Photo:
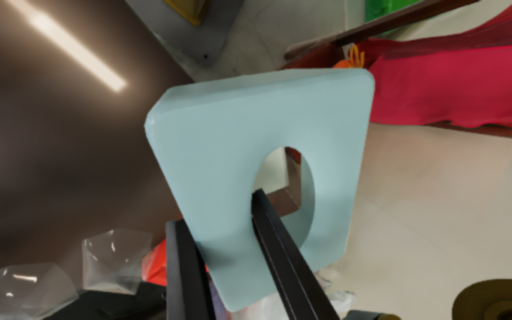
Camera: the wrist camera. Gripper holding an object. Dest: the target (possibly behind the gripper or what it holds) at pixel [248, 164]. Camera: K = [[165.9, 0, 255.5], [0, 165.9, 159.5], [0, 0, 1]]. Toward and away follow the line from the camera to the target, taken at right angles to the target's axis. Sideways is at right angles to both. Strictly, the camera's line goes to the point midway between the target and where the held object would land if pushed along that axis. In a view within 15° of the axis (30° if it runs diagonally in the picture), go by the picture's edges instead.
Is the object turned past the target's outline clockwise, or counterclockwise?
clockwise
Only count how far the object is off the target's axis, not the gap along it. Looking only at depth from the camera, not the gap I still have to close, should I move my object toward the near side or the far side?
Toward the far side.
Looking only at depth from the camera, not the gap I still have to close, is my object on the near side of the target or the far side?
It's on the near side.
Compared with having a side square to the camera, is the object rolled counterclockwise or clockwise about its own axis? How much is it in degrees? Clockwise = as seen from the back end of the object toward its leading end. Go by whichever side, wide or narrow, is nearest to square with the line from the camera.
23° clockwise
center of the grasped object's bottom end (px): [252, 168]
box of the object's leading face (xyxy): [156, 67, 303, 244]
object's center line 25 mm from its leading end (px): [262, 181]
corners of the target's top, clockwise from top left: [186, 132], [280, 105], [289, 185], [220, 213]
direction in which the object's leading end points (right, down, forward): [-0.34, -0.39, 0.86]
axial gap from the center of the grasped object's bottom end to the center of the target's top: 19.0 mm
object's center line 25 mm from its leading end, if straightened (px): [262, 181]
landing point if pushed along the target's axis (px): [246, 160]
